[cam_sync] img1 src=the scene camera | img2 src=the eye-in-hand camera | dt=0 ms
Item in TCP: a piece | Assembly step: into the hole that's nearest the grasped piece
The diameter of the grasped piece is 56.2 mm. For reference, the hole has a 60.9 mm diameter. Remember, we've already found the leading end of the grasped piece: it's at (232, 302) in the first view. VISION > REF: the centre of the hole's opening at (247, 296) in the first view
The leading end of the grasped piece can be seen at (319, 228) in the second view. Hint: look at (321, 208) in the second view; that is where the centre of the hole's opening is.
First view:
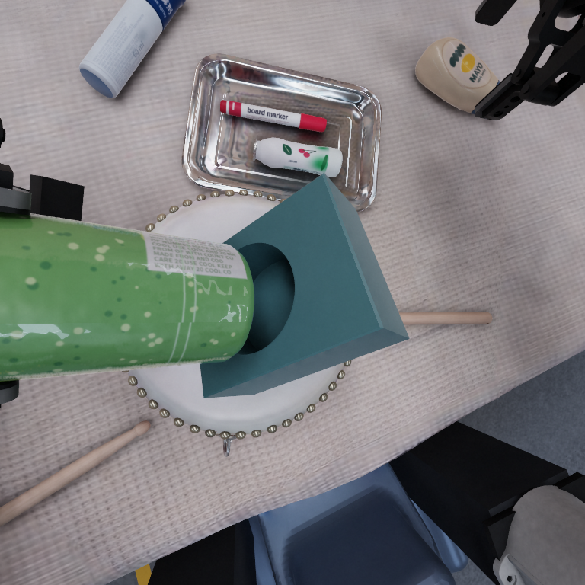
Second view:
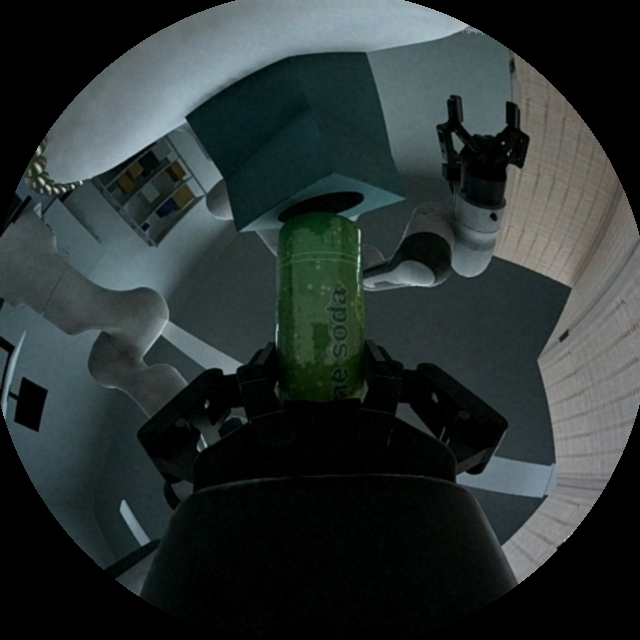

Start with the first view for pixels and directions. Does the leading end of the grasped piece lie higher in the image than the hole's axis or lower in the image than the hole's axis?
Lower

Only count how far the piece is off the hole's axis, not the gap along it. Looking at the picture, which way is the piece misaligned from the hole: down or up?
Down

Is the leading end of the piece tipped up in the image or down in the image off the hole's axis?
Up

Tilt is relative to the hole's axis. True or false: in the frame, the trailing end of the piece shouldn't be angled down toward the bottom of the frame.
True

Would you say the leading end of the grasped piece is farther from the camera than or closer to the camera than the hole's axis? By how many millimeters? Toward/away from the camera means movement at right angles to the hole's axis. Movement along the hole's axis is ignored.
3.4 mm closer

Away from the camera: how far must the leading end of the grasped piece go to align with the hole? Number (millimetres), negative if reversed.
+3.4

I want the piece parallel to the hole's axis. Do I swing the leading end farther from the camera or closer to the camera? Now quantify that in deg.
17° farther

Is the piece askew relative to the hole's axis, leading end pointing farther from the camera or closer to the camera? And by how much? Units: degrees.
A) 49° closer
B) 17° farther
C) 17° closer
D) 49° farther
C
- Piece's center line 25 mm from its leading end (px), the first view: (180, 301)
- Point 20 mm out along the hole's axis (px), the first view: (219, 287)
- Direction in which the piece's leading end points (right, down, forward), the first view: [0.80, 0.05, 0.59]
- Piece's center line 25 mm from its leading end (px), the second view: (319, 261)
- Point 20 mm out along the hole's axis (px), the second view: (329, 235)
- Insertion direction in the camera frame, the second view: [-0.26, -0.94, -0.21]
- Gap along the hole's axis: 12.4 mm
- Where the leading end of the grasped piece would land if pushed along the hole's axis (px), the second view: (314, 211)
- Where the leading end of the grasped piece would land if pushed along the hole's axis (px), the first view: (248, 307)

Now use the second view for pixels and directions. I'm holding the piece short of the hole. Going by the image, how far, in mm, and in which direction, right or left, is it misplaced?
5.2 mm, left

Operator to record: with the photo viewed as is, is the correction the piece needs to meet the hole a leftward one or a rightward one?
Rightward
